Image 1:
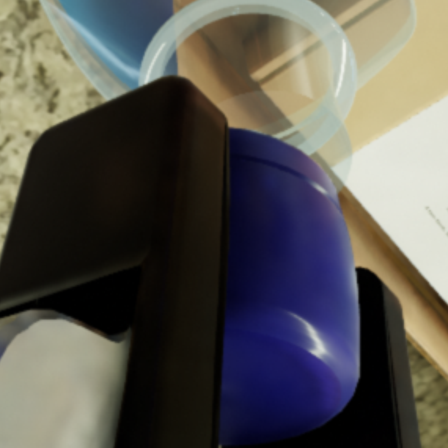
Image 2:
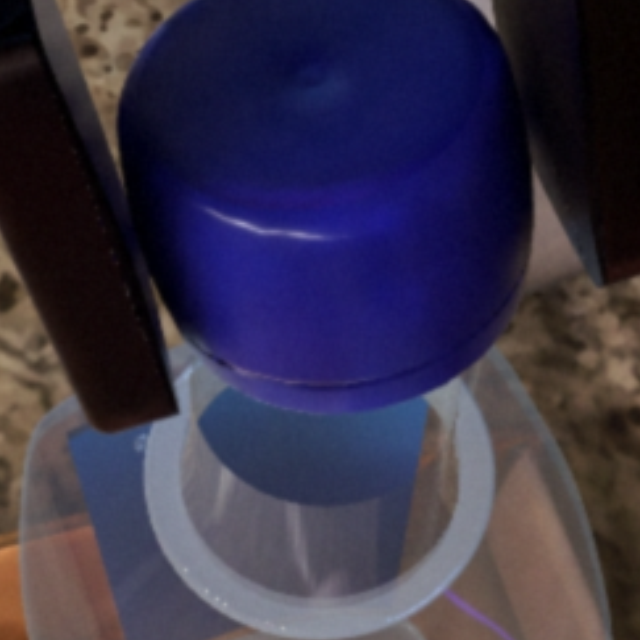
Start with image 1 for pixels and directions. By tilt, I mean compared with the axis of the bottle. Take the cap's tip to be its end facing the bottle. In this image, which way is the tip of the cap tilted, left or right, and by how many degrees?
Right, 7 degrees

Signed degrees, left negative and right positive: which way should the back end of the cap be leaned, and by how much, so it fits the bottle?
+7°

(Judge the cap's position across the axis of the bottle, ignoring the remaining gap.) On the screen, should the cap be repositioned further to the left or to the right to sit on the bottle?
It should be repositioned further to the right.

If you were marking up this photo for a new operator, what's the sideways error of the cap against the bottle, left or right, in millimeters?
Left, 7 mm

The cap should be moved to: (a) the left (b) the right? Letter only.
b

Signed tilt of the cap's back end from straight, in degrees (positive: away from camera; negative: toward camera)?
+11°
